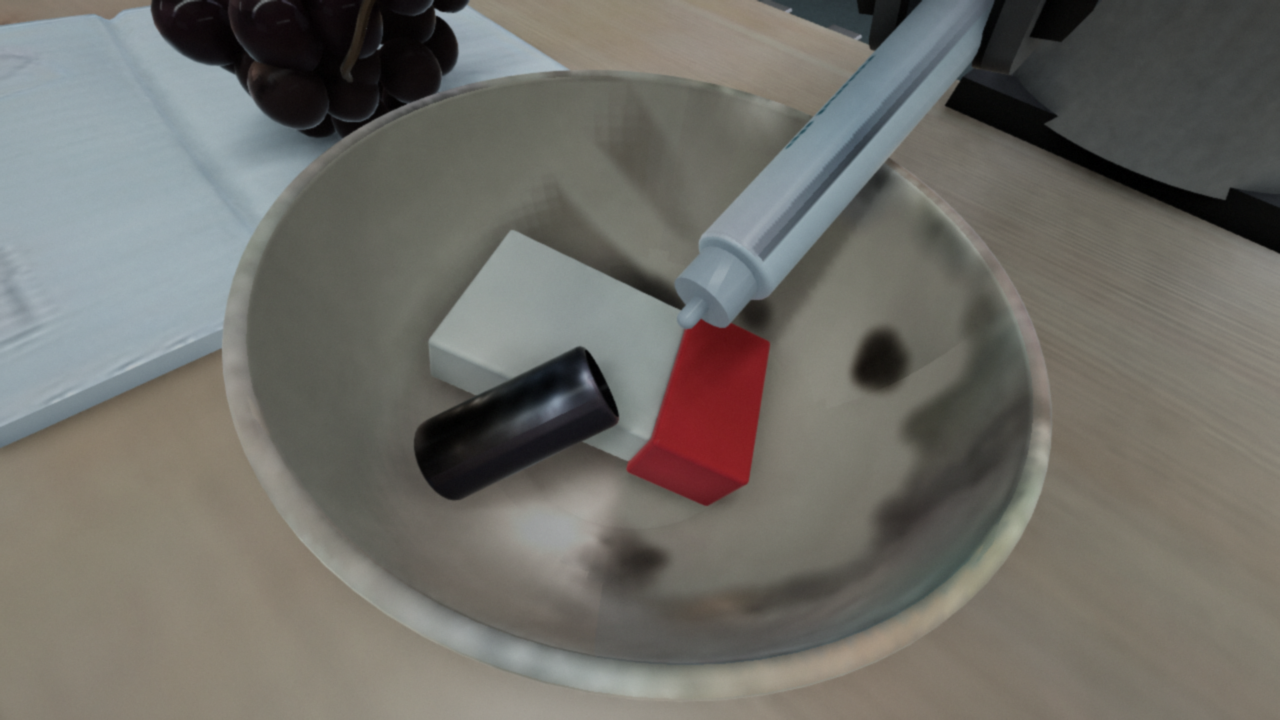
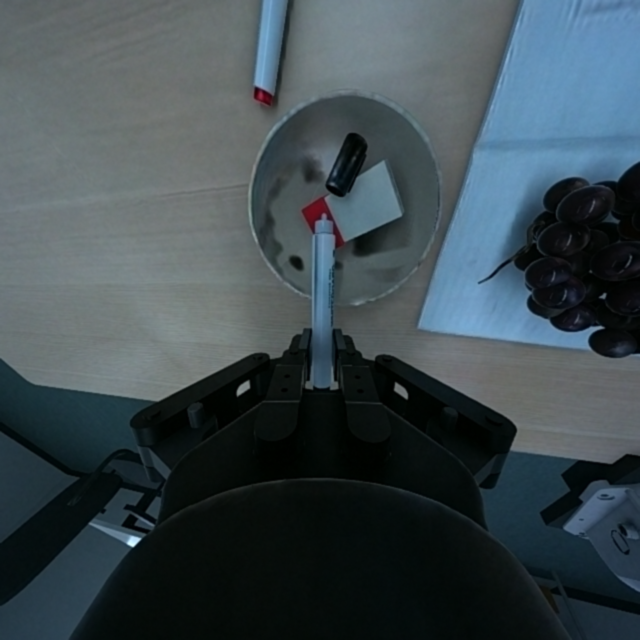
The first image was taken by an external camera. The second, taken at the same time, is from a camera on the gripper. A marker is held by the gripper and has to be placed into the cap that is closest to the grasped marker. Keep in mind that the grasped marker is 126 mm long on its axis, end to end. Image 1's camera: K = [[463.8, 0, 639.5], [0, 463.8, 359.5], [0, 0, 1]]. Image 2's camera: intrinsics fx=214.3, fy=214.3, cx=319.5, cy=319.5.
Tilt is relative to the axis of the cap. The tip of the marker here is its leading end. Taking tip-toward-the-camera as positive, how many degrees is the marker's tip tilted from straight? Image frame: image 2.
-3 degrees

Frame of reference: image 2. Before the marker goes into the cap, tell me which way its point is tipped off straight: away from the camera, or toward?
Away

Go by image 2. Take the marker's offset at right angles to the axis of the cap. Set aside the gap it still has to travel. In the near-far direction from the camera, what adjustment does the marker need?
Move it farther from the camera.

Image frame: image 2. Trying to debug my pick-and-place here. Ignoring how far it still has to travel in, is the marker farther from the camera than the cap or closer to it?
Closer

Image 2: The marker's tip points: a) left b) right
a

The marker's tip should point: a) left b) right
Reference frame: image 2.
b
